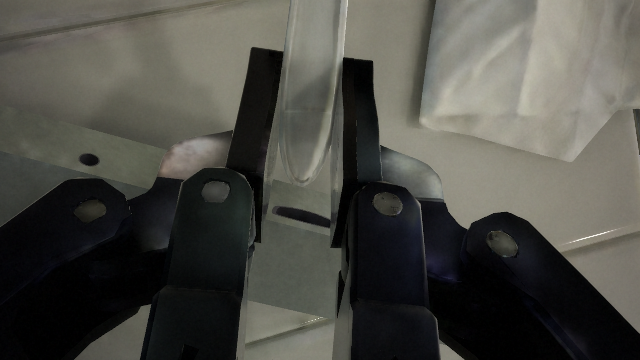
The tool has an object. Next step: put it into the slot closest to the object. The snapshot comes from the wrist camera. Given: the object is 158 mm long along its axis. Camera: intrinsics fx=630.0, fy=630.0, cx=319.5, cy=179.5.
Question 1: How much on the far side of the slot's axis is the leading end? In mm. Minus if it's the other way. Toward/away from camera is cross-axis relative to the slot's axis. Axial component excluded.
+1.1
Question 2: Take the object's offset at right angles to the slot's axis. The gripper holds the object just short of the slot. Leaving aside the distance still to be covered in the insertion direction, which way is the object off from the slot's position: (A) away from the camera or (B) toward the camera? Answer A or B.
A
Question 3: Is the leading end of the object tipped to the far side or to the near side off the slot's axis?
far side
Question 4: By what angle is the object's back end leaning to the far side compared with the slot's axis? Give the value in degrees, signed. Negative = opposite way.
-5
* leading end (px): (300, 184)
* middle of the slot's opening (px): (304, 216)
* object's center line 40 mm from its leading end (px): (316, 40)
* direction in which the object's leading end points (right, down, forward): [-0.10, 0.75, 0.65]
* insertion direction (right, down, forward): [-0.34, 0.73, 0.59]
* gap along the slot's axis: 8.1 mm
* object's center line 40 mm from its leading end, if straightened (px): (362, 47)
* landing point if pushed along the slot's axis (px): (290, 207)
